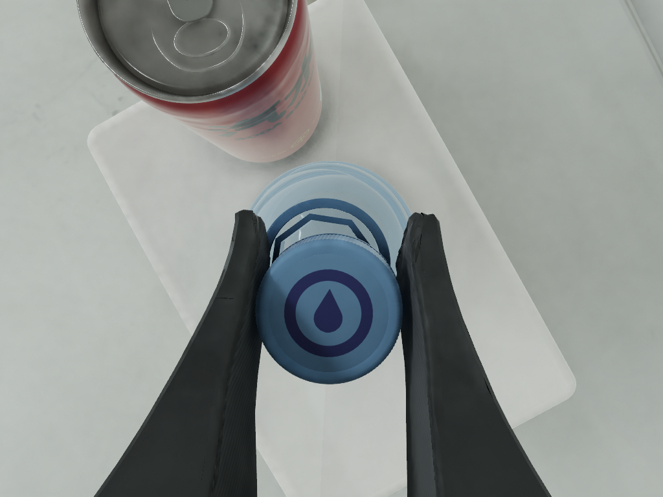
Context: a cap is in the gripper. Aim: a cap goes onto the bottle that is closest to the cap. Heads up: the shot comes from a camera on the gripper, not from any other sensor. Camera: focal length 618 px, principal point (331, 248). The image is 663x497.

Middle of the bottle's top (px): (322, 267)
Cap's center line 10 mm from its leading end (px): (329, 310)
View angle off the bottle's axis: 4°
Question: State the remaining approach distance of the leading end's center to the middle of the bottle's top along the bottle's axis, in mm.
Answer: Hard to tell from nearly end-on: roughly 1 to 16 mm. A side view would help.
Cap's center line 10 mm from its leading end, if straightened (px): (329, 308)
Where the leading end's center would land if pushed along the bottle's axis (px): (331, 300)
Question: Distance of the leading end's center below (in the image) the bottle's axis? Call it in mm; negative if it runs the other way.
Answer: 8
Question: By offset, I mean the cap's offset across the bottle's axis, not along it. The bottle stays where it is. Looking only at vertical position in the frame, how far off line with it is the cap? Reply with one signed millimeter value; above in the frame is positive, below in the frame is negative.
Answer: -8 mm
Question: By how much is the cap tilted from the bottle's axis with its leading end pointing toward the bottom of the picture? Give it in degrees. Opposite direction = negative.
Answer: -3
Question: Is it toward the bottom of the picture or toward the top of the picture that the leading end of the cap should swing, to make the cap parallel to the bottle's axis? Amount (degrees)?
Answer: 3° down
